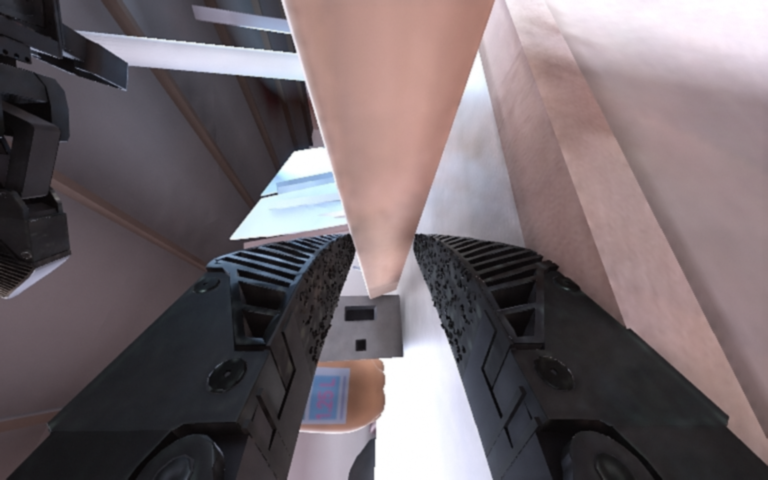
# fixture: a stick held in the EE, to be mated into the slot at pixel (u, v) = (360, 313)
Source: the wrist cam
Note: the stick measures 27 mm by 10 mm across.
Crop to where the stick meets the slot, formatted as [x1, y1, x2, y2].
[300, 210, 430, 340]
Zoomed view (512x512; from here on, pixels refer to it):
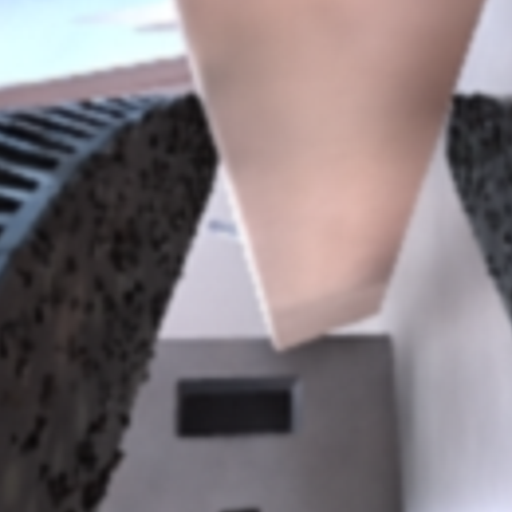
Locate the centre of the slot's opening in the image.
(239, 406)
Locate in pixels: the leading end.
(321, 313)
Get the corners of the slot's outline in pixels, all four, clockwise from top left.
(175, 379), (301, 375), (302, 433), (174, 438)
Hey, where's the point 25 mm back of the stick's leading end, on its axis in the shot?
(322, 292)
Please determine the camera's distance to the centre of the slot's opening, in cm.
22.9 cm
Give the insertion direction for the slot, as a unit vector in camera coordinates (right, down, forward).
[-0.11, 0.39, 0.91]
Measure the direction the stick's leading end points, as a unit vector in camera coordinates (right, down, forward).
[-0.01, 0.38, 0.92]
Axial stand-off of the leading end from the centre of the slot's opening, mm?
Hard to tell when looking along the axis: roughly 0 to 16 mm. A side view would help.
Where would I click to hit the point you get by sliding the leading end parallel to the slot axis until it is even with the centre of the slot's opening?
(319, 318)
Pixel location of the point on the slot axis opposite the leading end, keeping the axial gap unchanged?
(239, 403)
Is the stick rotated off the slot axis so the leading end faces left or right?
Right
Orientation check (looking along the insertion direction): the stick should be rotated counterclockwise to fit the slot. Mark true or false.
False
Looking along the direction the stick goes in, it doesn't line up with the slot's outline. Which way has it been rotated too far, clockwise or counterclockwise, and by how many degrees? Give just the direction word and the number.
counterclockwise 18
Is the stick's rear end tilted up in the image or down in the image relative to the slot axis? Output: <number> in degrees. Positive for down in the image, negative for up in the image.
1
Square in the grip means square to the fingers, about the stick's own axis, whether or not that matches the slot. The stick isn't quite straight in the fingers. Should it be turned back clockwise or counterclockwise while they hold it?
It should be turned back clockwise, 20 degrees.
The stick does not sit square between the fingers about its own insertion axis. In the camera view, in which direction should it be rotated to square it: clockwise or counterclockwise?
Clockwise
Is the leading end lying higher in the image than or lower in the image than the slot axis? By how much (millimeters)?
21.4 mm higher
